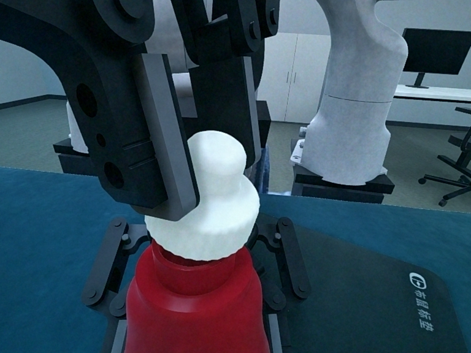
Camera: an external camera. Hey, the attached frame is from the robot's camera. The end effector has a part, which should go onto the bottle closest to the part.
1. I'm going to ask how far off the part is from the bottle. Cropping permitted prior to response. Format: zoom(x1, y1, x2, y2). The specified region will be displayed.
zoom(80, 90, 310, 320)
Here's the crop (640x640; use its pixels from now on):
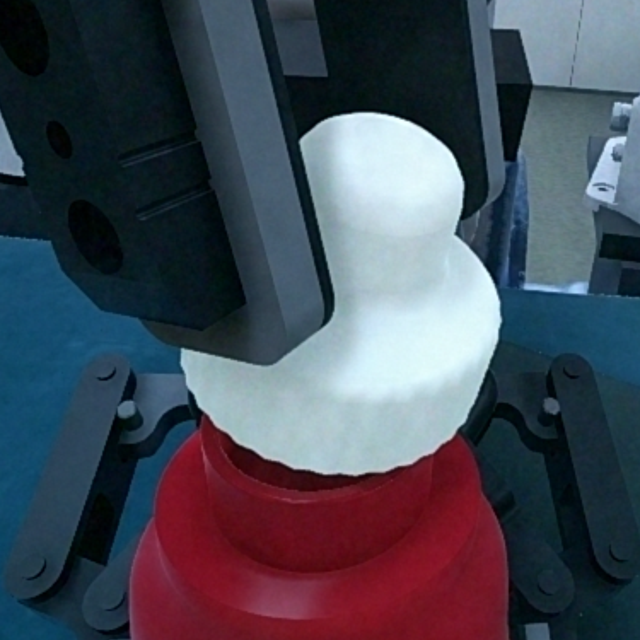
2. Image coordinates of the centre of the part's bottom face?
(336, 348)
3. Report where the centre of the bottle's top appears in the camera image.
(321, 409)
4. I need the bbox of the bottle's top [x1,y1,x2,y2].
[200, 339, 436, 503]
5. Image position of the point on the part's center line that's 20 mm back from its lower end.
(366, 227)
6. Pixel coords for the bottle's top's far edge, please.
(321, 339)
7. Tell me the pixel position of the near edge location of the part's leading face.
(336, 477)
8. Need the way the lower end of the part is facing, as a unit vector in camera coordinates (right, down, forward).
[-0.26, 0.79, 0.55]
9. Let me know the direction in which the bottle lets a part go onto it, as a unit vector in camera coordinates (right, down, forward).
[-0.05, 0.88, 0.47]
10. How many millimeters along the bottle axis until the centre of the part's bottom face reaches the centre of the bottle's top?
6.2 mm
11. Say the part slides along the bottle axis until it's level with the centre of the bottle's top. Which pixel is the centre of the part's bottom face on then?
(336, 385)
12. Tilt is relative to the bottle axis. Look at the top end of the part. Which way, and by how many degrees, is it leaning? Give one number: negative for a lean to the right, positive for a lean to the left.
-11°
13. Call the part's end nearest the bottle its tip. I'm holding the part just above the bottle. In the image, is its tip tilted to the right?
No
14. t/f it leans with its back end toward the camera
true
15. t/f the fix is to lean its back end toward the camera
false
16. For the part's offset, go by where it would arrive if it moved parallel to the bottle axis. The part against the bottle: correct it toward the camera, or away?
toward the camera
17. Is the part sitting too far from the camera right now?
Yes
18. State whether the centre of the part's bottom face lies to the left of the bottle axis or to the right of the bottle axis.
Right
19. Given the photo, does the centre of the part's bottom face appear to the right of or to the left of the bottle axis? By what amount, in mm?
2.1 mm right
